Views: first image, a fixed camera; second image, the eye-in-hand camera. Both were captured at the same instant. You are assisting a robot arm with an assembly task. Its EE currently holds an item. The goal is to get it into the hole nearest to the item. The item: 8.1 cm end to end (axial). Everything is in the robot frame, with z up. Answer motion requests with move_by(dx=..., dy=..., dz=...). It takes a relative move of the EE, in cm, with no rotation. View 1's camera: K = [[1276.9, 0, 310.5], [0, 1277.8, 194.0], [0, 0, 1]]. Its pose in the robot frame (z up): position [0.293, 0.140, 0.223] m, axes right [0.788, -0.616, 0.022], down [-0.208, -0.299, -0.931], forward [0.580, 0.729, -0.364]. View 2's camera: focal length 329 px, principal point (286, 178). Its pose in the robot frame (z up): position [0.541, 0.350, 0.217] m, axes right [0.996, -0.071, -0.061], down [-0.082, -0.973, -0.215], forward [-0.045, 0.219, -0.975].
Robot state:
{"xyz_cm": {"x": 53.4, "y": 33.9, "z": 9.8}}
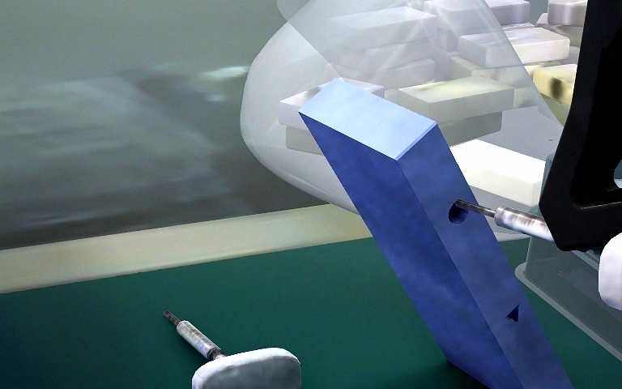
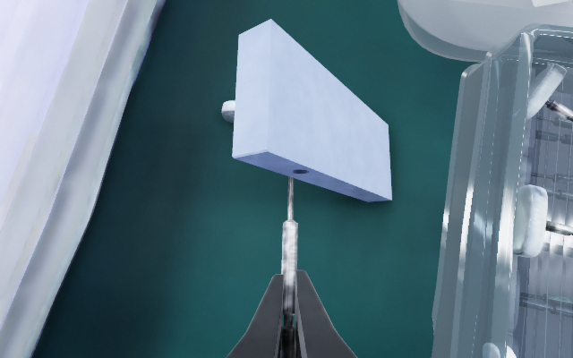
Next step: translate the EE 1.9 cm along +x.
move_by(dx=1.9, dy=0.0, dz=0.0)
